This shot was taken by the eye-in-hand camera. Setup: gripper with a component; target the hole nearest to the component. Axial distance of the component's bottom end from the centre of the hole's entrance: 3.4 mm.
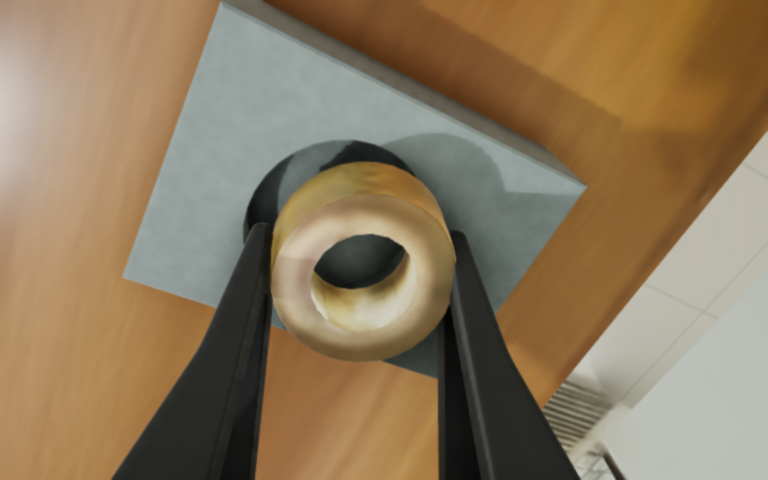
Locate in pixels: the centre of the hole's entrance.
(335, 230)

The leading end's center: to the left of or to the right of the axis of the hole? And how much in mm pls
Right, 4.9 mm

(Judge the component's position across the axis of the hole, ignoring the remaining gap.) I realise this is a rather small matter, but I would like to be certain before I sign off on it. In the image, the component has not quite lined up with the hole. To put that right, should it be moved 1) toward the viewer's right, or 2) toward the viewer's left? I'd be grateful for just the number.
2

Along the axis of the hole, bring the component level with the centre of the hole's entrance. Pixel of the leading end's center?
(355, 239)

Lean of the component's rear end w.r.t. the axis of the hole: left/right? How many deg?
Left, 4 degrees

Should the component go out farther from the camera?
No

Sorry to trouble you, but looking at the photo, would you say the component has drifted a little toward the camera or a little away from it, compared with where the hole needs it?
away

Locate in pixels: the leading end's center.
(356, 246)

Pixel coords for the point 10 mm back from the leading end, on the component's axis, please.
(356, 267)
